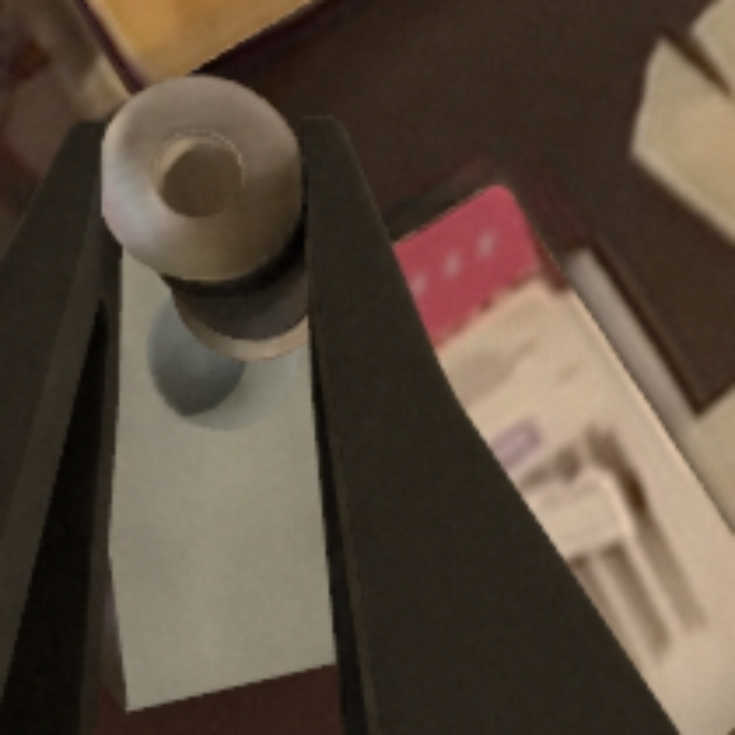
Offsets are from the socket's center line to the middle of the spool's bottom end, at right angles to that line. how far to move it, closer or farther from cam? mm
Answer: farther, 7 mm

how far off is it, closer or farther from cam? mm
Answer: closer, 7 mm

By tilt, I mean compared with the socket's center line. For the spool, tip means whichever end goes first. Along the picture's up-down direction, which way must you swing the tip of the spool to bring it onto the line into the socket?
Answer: Upward

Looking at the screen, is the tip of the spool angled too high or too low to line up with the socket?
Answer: Too low

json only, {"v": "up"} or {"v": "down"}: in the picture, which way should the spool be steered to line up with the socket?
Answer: {"v": "down"}

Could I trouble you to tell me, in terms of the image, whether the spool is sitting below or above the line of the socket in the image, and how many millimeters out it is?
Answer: Above, 9 mm

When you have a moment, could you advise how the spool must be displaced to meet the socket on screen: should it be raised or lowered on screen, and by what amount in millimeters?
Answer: Lowered, 9 mm

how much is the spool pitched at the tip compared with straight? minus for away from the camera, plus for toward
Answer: -23°

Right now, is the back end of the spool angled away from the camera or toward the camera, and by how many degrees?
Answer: Toward the camera, 23 degrees

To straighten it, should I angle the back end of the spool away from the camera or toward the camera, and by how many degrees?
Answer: Away from the camera, 23 degrees
